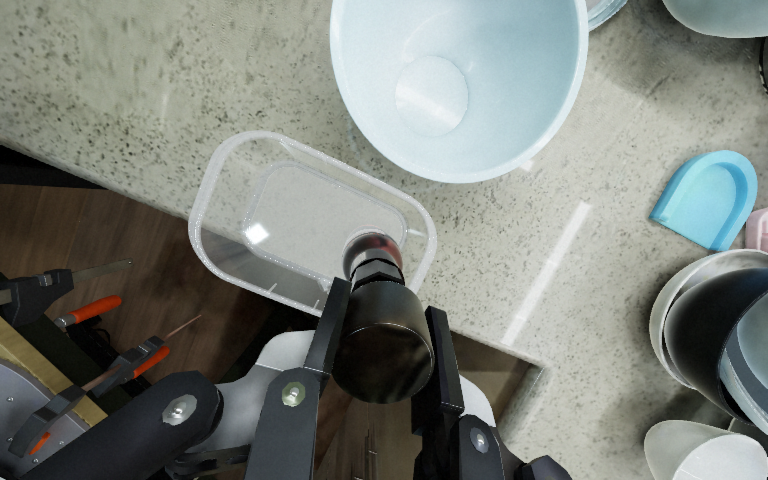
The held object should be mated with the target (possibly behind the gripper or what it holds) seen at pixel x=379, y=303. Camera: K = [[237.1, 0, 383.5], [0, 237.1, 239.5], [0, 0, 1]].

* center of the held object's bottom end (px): (382, 316)
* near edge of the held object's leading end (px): (375, 280)
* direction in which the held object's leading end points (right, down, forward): [0.00, -0.33, 0.95]
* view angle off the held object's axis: 37 degrees
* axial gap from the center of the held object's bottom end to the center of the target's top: 6.8 mm
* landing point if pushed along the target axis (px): (381, 309)
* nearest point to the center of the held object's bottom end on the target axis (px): (380, 309)
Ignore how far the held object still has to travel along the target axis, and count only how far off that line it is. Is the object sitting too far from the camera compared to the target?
Yes
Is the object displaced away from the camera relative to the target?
Yes
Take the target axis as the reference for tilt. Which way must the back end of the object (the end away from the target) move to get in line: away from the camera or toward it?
Toward it
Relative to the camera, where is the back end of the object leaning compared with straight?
Away from the camera
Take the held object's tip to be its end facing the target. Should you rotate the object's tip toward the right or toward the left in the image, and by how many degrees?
Toward the left, 6°
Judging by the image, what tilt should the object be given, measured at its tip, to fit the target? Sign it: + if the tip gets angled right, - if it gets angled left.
-6°
